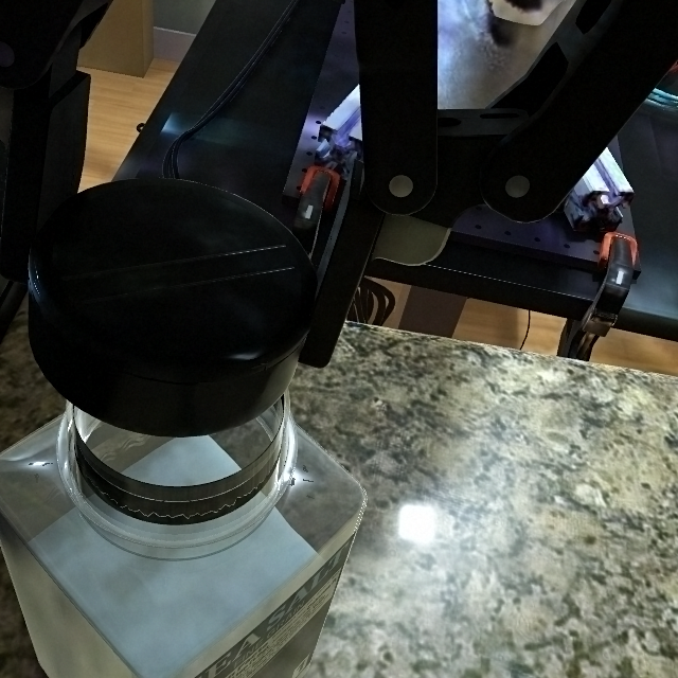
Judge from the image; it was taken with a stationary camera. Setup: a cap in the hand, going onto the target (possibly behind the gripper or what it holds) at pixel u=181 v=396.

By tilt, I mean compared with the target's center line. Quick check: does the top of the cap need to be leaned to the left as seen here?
Yes.
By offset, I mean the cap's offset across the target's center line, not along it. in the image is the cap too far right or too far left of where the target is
too far left
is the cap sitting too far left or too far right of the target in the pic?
too far left
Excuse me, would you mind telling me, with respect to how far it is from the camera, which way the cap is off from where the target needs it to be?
Too far from the camera
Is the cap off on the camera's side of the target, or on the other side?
the other side
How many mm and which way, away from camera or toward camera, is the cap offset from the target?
3.6 mm away from the camera.
